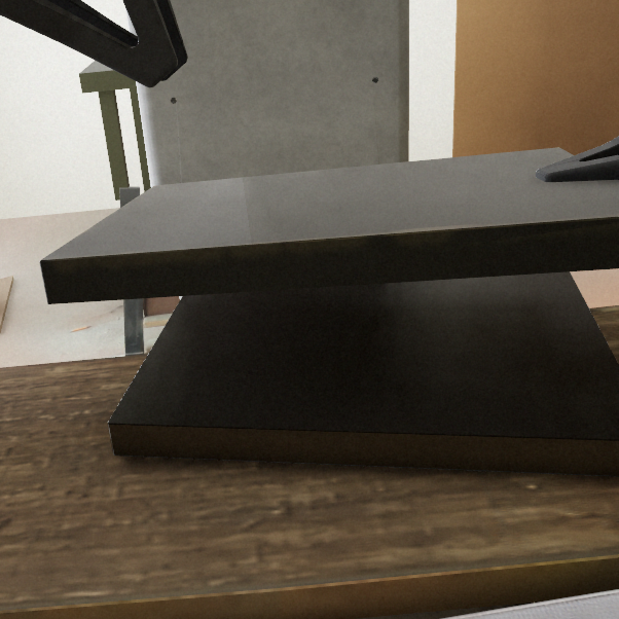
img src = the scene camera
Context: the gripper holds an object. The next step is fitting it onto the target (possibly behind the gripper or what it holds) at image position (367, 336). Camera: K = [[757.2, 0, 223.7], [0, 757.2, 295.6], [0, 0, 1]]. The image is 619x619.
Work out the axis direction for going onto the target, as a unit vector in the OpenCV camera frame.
[0.10, 0.91, 0.41]

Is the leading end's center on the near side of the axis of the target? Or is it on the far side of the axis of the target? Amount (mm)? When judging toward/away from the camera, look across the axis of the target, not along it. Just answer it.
4.7 mm to the far side

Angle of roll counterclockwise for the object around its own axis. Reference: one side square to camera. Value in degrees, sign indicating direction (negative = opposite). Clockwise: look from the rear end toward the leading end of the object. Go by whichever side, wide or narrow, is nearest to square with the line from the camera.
-3

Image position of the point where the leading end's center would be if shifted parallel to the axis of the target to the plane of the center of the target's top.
[346, 332]

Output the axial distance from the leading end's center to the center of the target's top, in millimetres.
46.8

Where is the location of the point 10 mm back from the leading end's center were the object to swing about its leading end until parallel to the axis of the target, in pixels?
[342, 210]

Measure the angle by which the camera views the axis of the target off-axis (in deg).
62

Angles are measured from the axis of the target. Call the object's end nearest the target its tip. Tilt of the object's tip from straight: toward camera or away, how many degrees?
Toward, 7°

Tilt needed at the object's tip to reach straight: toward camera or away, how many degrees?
Away, 7°

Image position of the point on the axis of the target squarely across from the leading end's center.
[365, 235]

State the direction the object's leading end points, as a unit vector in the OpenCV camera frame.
[0.12, 0.95, 0.29]

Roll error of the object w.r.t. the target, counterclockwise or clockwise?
counterclockwise

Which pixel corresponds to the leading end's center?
[343, 232]

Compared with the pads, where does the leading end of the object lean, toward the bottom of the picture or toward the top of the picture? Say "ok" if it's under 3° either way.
down

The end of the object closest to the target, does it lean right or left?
It leans right.

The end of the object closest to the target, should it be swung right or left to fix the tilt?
It should be swung left.
